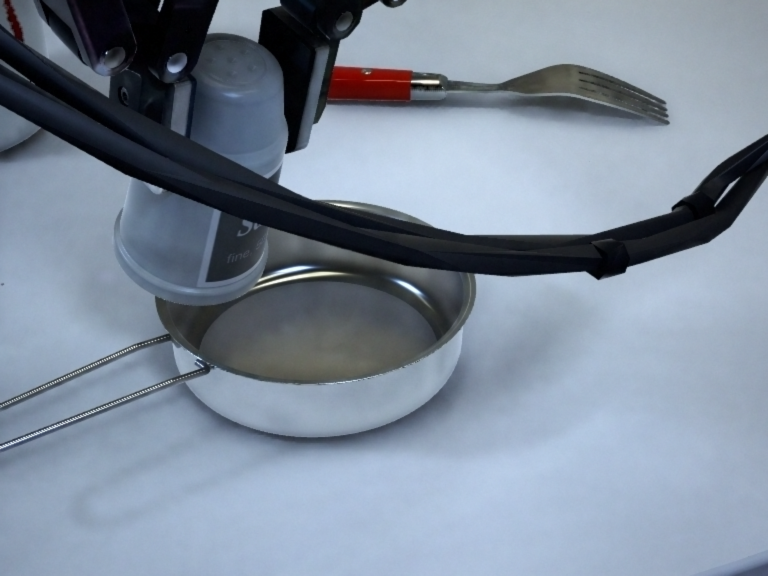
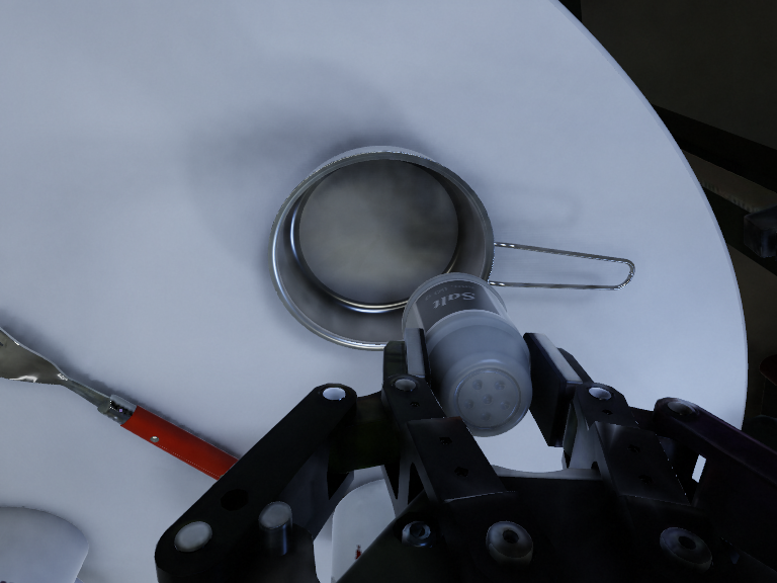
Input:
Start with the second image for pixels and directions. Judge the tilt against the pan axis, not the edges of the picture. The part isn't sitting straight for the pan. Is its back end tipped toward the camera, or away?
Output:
Toward

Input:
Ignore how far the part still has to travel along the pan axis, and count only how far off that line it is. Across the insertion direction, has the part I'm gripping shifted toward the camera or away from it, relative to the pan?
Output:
It has shifted away from the camera.

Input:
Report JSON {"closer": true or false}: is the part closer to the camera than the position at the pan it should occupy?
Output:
{"closer": false}

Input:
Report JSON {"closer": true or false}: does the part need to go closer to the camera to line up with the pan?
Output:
{"closer": true}

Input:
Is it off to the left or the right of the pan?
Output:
right

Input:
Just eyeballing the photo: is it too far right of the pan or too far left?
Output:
It's too far right.

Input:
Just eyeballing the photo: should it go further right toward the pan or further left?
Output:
It should go further left.
